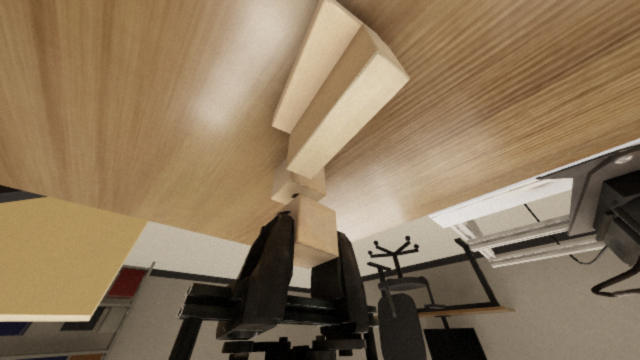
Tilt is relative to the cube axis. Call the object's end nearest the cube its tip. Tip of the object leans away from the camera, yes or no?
Yes
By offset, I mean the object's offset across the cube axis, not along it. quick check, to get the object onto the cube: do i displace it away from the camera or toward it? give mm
away from the camera, 3 mm
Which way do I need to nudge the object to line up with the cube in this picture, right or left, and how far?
Left, 5 mm
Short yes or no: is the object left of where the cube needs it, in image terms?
No
